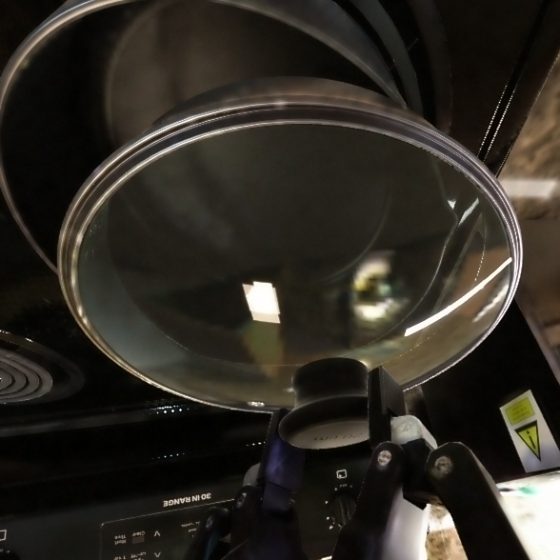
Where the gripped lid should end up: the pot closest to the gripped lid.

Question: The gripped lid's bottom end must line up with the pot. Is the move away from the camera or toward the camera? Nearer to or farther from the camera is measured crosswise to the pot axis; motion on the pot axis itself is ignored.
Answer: Toward

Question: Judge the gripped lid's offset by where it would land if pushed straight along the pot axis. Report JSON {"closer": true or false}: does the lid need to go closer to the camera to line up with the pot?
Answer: {"closer": true}

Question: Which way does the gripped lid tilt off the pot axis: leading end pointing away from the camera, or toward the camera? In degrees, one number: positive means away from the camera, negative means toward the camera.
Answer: 1

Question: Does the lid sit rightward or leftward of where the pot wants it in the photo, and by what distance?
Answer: Rightward, 24.9 mm
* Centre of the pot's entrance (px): [276, 280]
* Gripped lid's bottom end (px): [321, 302]
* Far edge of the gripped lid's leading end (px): [321, 376]
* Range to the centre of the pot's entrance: 17.7 cm
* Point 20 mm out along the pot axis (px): [278, 306]
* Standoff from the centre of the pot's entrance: 12.3 mm
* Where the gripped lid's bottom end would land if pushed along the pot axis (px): [319, 288]
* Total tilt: 1 degree
